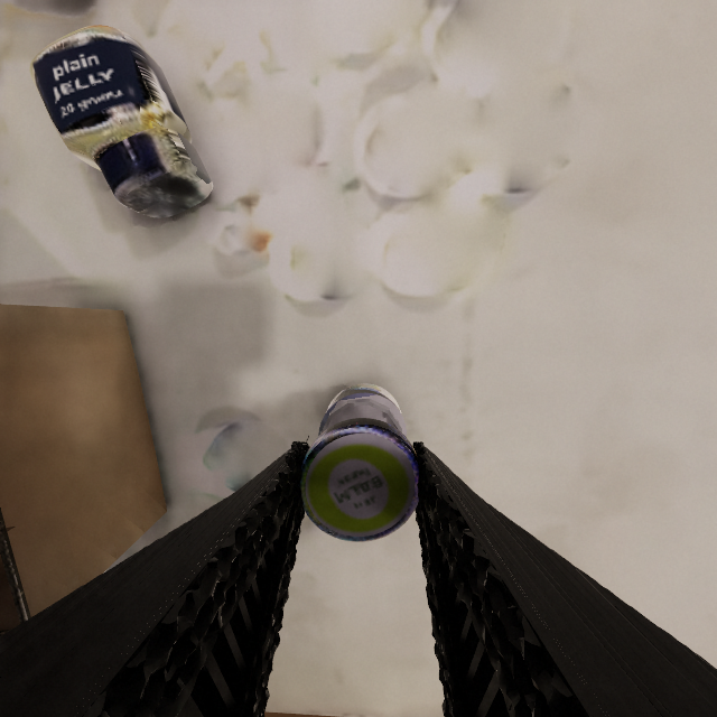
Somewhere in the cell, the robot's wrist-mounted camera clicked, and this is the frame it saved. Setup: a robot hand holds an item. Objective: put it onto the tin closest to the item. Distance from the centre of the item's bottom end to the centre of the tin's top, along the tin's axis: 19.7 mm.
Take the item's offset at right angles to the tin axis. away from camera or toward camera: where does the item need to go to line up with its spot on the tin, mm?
toward camera, 2.5 mm

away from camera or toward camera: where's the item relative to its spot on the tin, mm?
away from camera, 2.5 mm

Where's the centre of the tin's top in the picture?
[361, 441]

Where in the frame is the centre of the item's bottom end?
[359, 474]

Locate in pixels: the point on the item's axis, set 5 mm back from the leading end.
[359, 483]

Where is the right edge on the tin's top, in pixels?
[403, 444]

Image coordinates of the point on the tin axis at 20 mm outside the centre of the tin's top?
[360, 468]

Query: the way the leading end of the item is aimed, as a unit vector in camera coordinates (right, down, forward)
[0.03, -0.12, 0.99]

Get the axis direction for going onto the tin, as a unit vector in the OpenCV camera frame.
[0.03, -0.14, 0.99]

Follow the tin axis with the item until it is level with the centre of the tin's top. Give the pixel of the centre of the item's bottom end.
[361, 447]
